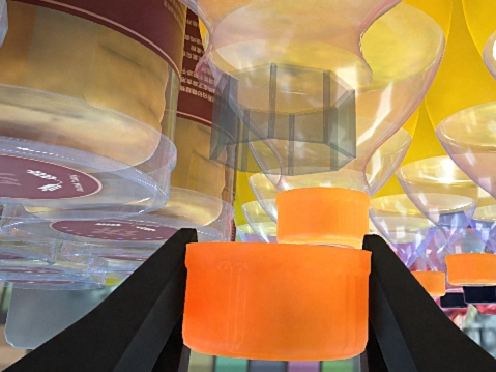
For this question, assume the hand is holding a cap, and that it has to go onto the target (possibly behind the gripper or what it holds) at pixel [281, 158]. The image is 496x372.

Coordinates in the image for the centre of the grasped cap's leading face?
(279, 249)

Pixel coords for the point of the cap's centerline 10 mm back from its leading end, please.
(276, 311)

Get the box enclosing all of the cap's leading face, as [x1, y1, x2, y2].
[186, 241, 372, 255]

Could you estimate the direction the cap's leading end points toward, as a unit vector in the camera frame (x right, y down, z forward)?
[0.04, -0.95, 0.30]

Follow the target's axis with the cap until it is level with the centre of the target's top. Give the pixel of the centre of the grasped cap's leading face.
(282, 161)

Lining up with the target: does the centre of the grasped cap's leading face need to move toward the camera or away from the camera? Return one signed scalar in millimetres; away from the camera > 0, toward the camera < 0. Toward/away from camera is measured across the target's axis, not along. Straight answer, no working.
-2

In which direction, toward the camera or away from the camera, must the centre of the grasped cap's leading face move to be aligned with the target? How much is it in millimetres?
2 mm toward

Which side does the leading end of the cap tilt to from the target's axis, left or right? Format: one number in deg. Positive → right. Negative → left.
+1.1

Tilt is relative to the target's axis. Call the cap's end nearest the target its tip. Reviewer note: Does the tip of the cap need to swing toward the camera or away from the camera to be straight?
The tip needs to swing 4.1° away from the camera.

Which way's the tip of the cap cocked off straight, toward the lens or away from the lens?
Toward

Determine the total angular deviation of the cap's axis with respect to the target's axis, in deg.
4.3
